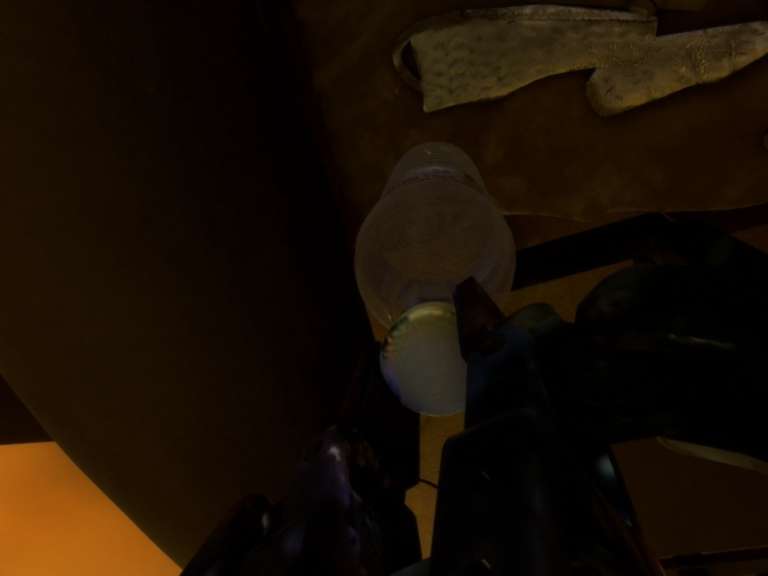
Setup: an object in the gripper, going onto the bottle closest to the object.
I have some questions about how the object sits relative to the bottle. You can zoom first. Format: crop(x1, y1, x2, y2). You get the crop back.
crop(370, 270, 530, 430)
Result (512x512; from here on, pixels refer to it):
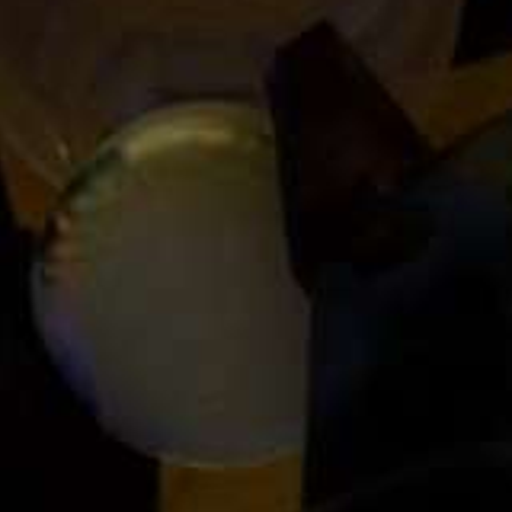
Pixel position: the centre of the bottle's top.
(200, 169)
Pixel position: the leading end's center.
(219, 265)
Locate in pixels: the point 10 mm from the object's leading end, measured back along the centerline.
(201, 302)
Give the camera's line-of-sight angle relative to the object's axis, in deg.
19.3
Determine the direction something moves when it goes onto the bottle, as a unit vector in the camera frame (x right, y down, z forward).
[0.11, -0.45, 0.89]
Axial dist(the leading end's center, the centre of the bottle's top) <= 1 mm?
No
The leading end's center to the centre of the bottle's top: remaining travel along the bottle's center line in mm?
15.2 mm
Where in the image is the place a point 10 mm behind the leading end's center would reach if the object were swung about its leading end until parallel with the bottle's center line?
(219, 338)
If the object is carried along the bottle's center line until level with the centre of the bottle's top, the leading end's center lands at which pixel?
(217, 172)
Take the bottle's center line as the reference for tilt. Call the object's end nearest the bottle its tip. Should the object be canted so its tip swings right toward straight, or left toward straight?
Left
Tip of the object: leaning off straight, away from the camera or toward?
Away
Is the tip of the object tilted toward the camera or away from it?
away
